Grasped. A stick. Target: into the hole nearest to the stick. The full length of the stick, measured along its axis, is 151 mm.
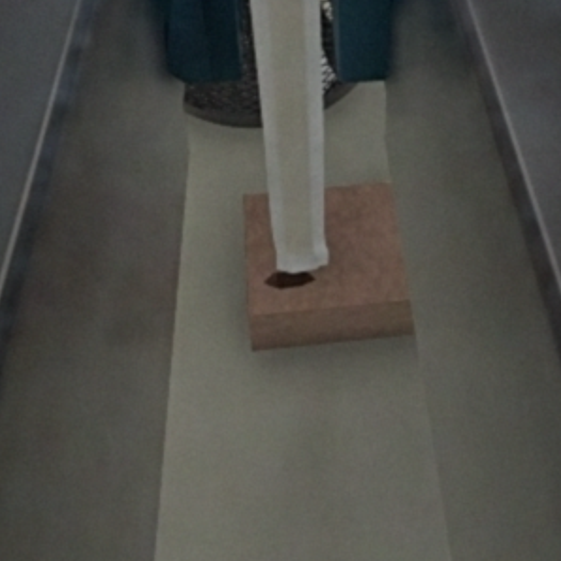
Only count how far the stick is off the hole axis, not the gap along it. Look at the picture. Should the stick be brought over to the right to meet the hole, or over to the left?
left
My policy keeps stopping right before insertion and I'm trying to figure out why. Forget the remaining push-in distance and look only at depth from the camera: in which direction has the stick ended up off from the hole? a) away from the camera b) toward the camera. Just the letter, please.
b
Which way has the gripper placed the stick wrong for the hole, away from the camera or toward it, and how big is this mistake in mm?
Toward the camera, 5.3 mm.
